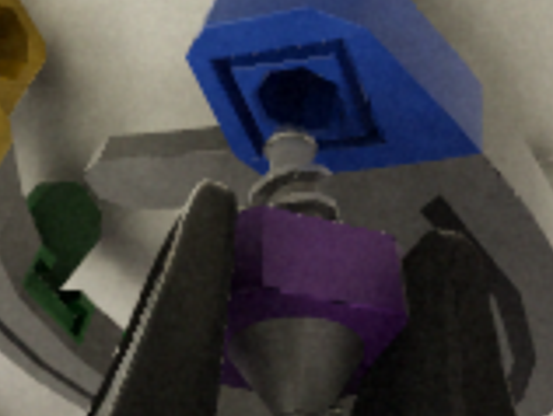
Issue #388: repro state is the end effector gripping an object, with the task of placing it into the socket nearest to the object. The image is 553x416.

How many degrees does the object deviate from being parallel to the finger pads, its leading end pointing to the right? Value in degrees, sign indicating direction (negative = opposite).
-2
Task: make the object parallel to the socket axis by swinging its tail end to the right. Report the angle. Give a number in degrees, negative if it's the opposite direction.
-11
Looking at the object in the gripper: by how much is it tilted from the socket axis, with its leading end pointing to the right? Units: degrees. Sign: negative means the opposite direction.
-11
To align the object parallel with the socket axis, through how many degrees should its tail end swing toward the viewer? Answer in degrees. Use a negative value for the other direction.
-4
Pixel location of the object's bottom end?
(290, 136)
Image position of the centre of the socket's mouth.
(299, 104)
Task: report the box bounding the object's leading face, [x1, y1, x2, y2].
[266, 119, 313, 152]
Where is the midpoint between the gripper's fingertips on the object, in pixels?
(301, 279)
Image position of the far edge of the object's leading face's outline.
(286, 152)
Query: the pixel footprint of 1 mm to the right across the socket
7.0
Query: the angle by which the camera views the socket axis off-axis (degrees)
44°
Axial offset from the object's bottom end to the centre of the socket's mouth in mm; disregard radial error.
7 mm
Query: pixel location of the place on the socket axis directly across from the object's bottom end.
(290, 137)
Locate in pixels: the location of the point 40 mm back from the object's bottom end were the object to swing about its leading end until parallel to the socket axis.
(220, 397)
